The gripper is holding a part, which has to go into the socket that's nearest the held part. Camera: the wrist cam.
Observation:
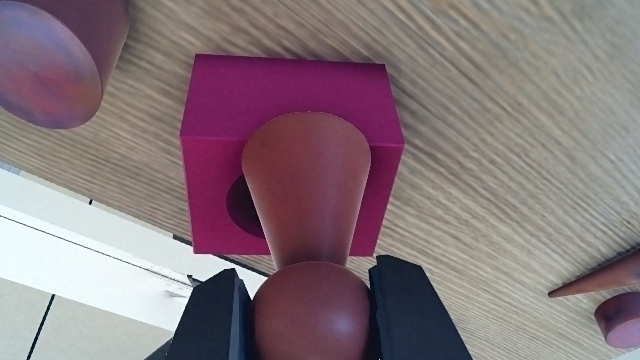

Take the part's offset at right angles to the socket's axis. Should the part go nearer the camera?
No
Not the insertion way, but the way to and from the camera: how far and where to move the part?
22 mm farther from the camera
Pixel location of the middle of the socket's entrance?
(287, 204)
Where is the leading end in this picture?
(306, 160)
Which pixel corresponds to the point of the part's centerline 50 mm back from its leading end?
(314, 304)
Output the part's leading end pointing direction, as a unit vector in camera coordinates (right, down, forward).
[-0.05, -0.71, 0.71]
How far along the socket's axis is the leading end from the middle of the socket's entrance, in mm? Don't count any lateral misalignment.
2 mm
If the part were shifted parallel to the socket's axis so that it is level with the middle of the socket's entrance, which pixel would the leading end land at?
(306, 156)
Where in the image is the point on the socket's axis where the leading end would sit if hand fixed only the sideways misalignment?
(287, 209)
